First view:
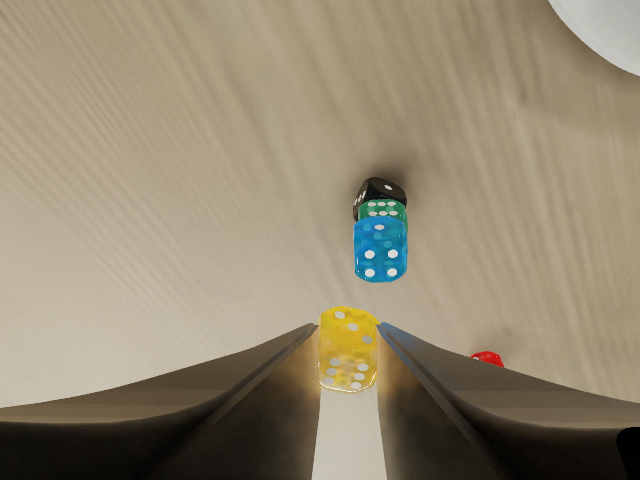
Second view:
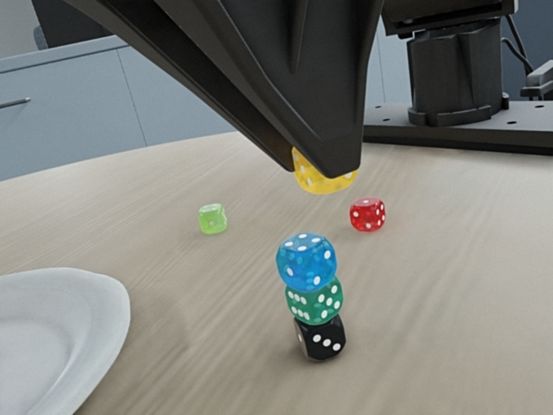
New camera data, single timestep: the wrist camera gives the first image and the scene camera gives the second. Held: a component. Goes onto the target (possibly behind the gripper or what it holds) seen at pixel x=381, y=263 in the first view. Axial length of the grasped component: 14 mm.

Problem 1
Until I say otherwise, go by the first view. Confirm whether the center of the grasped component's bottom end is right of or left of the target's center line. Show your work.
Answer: Leading end at (345, 327), target at (381, 263)
Gap along the axis ≈ 17.9 mm
Pushed straight on, it lands at (345, 281)
Its miss has a component of 37.3 px left
Scale that way ≈ 3.76 px/mm
Offset = 37.3 / 3.76 = 9.9 mm
Final answer: Left
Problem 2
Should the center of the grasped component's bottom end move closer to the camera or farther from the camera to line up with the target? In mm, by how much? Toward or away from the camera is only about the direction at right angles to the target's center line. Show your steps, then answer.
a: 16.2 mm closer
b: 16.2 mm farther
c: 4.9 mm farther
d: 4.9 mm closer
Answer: The first view: leading end at (345, 327), target at (381, 263)
The second view: leading end at (327, 185), target at (302, 241)
Let g be the gap along the axis, d the offset away from the first view's camera, and s the offset to the right in the first view
s ≈ -9.9 mm
In the first view it looks 13.8 mm out along the axis: 0.58 g + 0.81 d + 0.06 s = 13.8
In the second view it looks 14.3 mm out along the axis: 0.9 g + 0.29 d + 0.33 s = 14.3
Solving: g = 17.9 mm, d = 4.9 mm
Final answer: d
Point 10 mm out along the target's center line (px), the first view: (384, 287)
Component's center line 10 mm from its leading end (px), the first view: (345, 359)
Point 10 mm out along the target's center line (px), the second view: (296, 212)
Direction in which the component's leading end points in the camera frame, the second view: [0.18, 0.91, 0.36]
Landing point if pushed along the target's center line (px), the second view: (337, 241)
